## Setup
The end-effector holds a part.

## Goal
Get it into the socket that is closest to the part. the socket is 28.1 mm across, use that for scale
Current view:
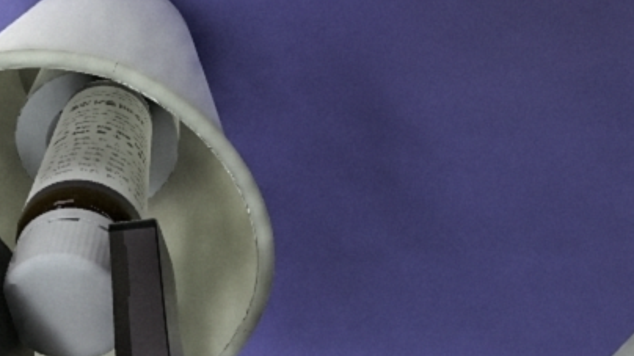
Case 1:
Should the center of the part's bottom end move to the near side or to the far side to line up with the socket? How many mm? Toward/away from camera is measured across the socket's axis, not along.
11 mm to the far side
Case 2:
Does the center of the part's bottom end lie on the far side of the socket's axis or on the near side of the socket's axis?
near side
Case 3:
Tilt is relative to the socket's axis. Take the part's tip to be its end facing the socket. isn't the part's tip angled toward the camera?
no
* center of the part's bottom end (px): (107, 120)
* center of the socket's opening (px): (94, 145)
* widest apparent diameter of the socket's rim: 99 px
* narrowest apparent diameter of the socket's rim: 85 px
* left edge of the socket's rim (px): (46, 134)
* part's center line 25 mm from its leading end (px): (97, 160)
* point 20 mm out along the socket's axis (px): (84, 184)
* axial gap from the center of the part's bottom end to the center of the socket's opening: 3 mm
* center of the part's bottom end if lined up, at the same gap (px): (93, 151)
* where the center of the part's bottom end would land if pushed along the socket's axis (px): (108, 114)
